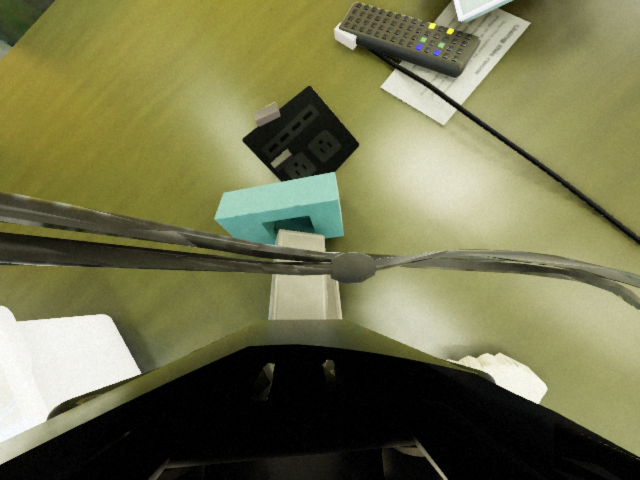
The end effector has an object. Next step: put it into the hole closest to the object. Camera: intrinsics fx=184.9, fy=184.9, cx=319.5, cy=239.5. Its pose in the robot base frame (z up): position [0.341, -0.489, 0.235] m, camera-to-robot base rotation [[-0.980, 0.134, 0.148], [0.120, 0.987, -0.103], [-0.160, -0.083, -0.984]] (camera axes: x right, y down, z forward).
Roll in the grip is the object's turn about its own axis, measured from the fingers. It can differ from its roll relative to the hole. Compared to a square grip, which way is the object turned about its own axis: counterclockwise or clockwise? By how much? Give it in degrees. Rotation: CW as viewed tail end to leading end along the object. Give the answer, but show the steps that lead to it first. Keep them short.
Across its leading end, its midline runs from [277, 235] to [320, 240]
Square in the fingers, that would run from [276, 237] to [321, 238]
So it's rolled about 13° clockwise
Answer: 13° clockwise
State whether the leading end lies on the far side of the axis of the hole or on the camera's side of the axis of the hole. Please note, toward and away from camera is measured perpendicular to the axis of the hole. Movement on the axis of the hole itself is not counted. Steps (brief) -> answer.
Leading end at [299, 238], hole at [289, 228]
Gap along the axis ≈ 6.9 mm
Pushed straight in, it lands at [299, 232]
Its miss has a component of 3.6 px away from the camera
Scale that way ≈ 0.57 px/mm
Offset = 3.6 / 0.57 = 6.3 mm
Answer: Far side
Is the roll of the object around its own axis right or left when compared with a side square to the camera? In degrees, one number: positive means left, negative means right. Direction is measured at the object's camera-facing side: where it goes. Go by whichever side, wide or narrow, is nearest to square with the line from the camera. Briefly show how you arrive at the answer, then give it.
Across its leading end, its midline runs from [277, 235] to [320, 240]
Square to the camera, that would run from [276, 237] to [321, 238]
So it's rolled about 12° right
Answer: -12
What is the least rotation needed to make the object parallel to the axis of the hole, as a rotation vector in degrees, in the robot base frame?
[6, -1, 1]
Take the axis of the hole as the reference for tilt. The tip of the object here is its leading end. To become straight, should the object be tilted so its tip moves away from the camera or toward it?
It should be tilted so its tip moves away from the camera.
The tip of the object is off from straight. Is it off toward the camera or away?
toward
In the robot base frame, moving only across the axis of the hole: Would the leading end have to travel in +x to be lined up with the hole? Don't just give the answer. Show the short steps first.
Move right ≈ -10.2 mm, along [-0.94, 0.15, -0.30]
Move away from the camera ≈ -6.4 mm, along [0.33, 0.43, -0.84]
x: -10.2 × -0.94 + -6.4 × 0.33 = 7.5 mm
Answer: Yes
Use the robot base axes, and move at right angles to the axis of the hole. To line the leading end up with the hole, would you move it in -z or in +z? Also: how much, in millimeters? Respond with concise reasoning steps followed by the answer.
Move right ≈ -10.2 mm, along [-0.94, 0.15, -0.30]
Move away from the camera ≈ -6.4 mm, along [0.33, 0.43, -0.84]
z: -10.2 × -0.3 + -6.4 × -0.84 = 8.4 mm
Answer: 8.4 mm +z
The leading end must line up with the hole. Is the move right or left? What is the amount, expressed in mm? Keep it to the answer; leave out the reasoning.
10.2 mm left
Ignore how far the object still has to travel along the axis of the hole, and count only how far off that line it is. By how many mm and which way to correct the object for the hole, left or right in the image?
10.2 mm left
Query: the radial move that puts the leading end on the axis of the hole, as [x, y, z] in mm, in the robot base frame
[7.5, -4.4, 8.4]
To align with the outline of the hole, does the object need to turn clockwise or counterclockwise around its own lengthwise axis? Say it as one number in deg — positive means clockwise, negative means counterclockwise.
-30
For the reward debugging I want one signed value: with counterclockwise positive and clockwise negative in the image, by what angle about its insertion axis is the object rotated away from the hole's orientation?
-30°
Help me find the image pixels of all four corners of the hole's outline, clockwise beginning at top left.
[260, 222], [309, 215], [316, 233], [273, 239]
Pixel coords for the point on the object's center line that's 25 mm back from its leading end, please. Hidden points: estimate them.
[298, 260]
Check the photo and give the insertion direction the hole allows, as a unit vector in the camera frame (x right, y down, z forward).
[-0.03, -0.84, 0.54]
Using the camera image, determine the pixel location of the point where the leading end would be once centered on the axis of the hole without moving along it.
[289, 233]
